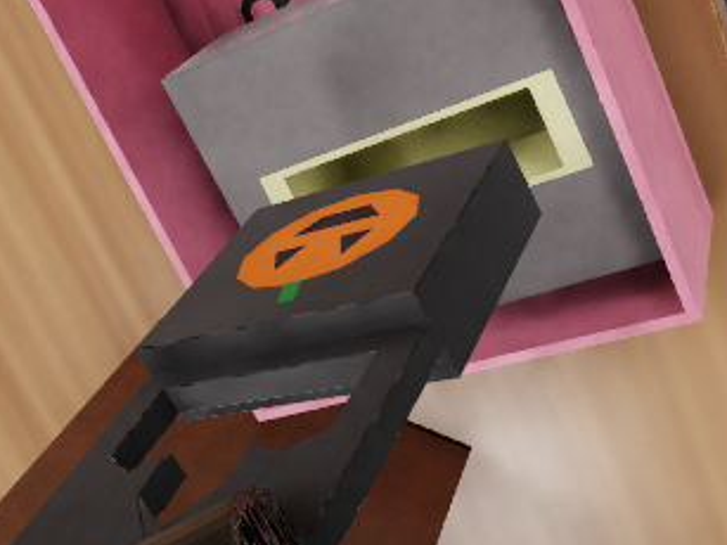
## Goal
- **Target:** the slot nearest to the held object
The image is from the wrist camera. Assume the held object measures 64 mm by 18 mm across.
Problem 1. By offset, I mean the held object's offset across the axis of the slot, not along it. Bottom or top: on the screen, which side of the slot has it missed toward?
top
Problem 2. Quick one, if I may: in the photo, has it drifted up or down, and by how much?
Up, 5 mm
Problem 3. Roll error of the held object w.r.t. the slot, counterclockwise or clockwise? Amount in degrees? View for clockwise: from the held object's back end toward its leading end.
clockwise, 1.0°
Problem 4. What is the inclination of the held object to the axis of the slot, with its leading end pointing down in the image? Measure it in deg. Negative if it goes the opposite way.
-7.1
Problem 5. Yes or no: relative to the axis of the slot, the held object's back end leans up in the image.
no
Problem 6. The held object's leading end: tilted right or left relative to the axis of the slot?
right
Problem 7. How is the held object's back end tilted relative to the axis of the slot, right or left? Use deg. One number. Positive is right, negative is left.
-5.0
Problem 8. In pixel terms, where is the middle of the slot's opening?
(417, 172)
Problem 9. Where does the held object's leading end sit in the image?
(391, 211)
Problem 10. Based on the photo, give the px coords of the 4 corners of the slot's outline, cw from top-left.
(283, 177), (528, 86), (564, 166), (320, 248)
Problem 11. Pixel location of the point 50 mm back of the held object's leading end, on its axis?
(290, 356)
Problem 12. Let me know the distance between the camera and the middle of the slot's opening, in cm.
27.3 cm
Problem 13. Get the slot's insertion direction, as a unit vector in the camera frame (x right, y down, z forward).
[0.31, -0.44, 0.85]
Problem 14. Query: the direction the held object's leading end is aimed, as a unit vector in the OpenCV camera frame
[0.39, -0.53, 0.76]
